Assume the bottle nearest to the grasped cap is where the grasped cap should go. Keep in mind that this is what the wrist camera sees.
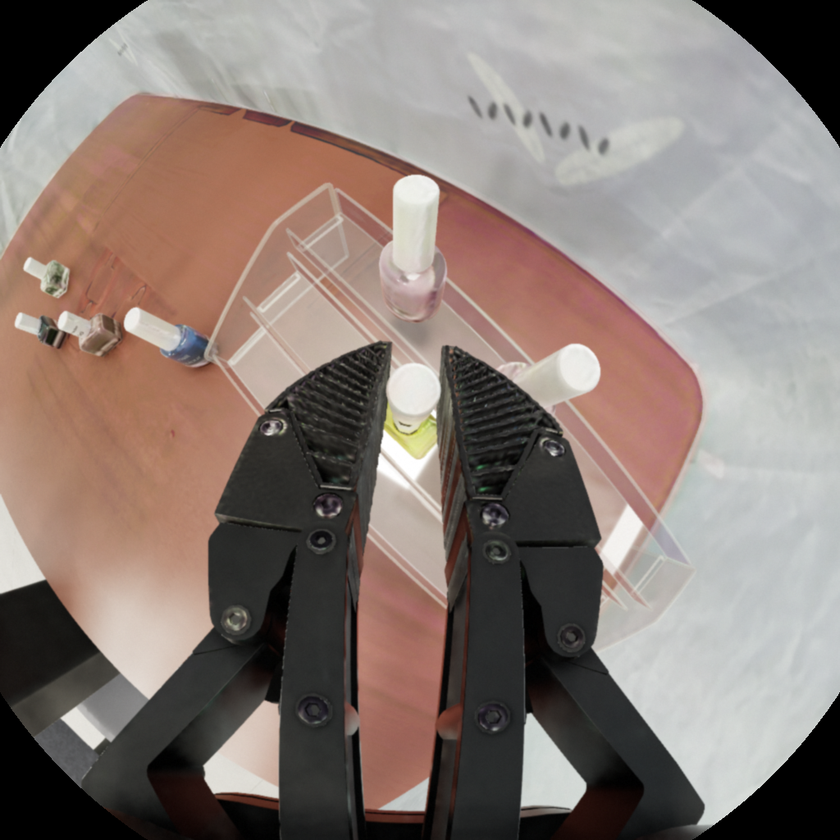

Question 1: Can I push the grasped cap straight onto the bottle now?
Not yet. Shift the grasped cap 1.4 mm left and 3.8 mm toward the bottom of the picture. Then push it straight on.

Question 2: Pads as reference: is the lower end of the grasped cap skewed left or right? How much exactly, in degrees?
0°

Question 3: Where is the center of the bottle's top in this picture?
(407, 415)

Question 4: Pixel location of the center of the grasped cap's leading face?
(411, 403)

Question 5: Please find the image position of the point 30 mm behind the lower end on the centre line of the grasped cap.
(413, 389)

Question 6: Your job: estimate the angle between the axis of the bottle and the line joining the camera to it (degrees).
5°

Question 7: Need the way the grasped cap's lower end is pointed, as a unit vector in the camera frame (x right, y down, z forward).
[-0.05, 0.09, 1.00]

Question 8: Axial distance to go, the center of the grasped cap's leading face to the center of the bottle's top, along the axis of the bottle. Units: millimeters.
Unclear when looking along the axis: roughly 0 to 13 mm. A side view would settle it.

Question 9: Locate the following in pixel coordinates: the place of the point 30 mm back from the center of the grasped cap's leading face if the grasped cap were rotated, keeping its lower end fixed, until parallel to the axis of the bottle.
(413, 389)

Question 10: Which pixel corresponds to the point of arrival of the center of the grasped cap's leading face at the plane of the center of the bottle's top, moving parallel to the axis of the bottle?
(411, 405)
